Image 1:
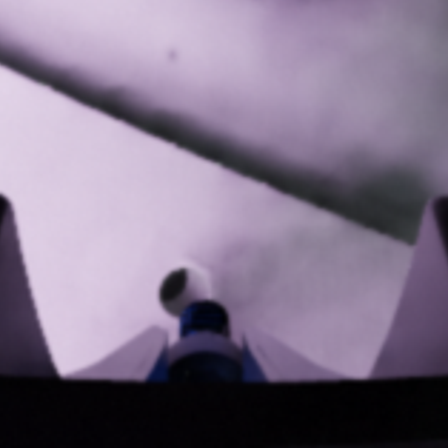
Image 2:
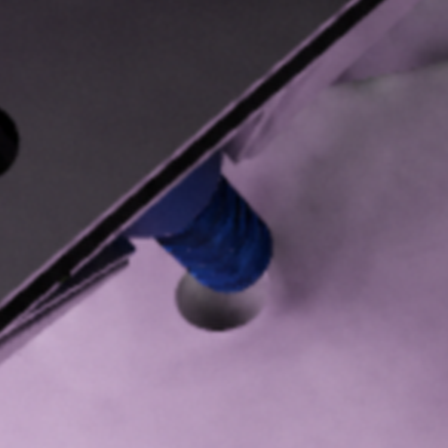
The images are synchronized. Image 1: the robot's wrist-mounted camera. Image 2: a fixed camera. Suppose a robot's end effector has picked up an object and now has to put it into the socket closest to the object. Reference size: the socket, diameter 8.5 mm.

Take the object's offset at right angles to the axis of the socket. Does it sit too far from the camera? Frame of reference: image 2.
No.
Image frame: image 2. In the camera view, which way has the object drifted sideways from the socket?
To the right
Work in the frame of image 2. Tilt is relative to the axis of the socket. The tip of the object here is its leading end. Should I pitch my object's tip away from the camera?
No.
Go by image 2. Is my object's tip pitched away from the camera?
Yes.
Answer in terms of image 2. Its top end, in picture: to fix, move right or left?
right
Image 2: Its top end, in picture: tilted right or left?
left
